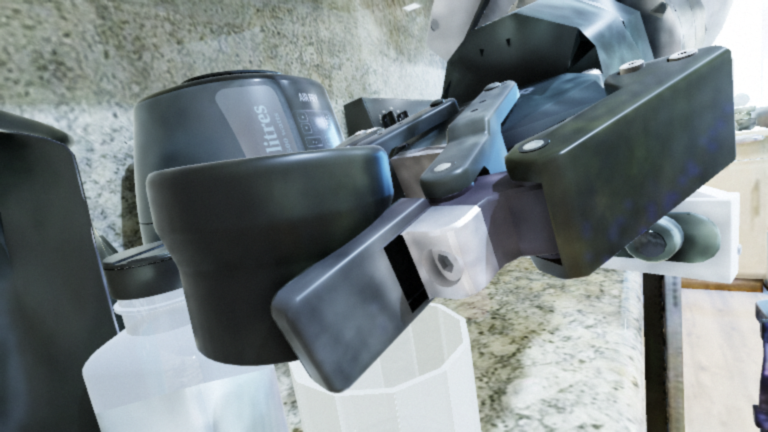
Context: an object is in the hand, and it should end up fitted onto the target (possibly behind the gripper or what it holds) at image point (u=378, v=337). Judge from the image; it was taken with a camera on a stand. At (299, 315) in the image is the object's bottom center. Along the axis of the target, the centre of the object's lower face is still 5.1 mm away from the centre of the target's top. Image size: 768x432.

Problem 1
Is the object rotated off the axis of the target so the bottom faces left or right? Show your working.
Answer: Bottom at (299, 315)
30 mm back along its center line: (279, 195)
If it were straight, that would be at (274, 196)
The difference has a component of 4.6 px right
At about 4.41 px/mm, that's 4.6 / 4.41 = 1.0 mm
Its rear end leans asin(1.0 / 30) = 2° that way, so its bottom points left
=> left

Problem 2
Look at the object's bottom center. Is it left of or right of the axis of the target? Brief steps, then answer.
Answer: Bottom at (299, 315), target at (378, 337)
Gap along the axis ≈ 5.1 mm
Pushed straight on, it lands at (303, 334)
Its miss has a component of 72.6 px left
Scale that way ≈ 4.25 px/mm
Offset = 72.6 / 4.25 = 17.1 mm
=> left

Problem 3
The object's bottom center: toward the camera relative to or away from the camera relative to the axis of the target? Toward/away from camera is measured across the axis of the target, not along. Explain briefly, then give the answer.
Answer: Bottom at (299, 315), target at (378, 337)
Gap along the axis ≈ 5.1 mm
Pushed straight on, it lands at (303, 334)
Its miss has a component of 20.9 px away from the camera
Scale that way ≈ 1.88 px/mm
Offset = 20.9 / 1.88 = 11.1 mm
=> away
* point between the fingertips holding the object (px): (242, 327)
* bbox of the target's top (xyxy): [288, 299, 469, 395]
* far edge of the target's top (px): (364, 304)
